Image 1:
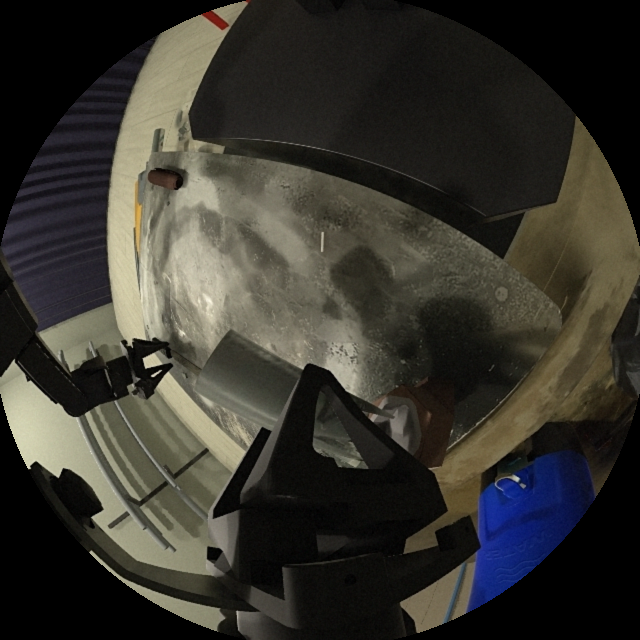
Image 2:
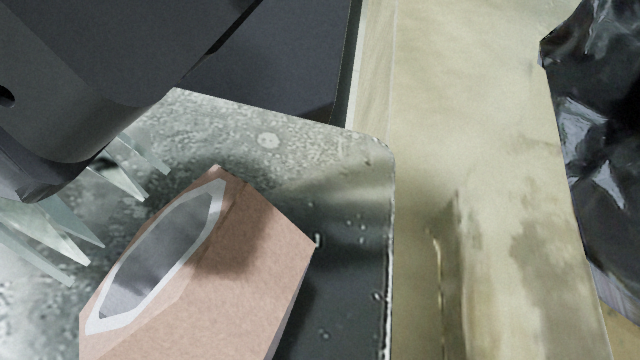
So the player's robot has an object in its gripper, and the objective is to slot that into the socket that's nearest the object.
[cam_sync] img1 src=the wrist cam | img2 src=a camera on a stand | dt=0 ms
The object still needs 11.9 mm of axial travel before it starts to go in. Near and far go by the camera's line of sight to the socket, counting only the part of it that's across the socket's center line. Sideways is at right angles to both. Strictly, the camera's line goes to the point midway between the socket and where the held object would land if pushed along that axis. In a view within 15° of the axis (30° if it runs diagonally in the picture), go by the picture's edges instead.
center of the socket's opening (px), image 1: (391, 432)
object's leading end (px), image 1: (376, 437)
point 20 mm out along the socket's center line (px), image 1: (368, 429)
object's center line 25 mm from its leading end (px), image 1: (345, 426)
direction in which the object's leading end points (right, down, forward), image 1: [0.84, 0.50, 0.21]
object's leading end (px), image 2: (123, 228)
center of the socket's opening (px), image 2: (155, 253)
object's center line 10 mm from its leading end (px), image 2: (89, 204)
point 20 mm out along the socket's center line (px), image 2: (95, 206)
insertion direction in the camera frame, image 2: [0.65, 0.64, 0.40]
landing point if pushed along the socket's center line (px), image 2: (159, 256)
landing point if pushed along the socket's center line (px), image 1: (390, 438)
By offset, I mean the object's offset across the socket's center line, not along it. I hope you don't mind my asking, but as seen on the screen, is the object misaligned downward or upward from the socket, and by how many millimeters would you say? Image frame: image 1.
Downward, 4.4 mm
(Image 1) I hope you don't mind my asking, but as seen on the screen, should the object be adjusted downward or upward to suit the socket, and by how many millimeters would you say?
Upward, 4.4 mm
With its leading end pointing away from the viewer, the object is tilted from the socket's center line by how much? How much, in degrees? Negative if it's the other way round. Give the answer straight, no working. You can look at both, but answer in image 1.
-1
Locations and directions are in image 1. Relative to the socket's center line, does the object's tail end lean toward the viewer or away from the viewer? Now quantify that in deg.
1° away
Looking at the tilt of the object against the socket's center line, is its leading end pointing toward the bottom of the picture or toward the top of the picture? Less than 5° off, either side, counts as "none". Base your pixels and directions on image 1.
down
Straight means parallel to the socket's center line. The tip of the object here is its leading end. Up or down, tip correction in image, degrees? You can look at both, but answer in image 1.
Up 11°
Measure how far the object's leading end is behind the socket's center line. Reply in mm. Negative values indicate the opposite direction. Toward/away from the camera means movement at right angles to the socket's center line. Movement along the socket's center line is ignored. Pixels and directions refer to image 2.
-4.4
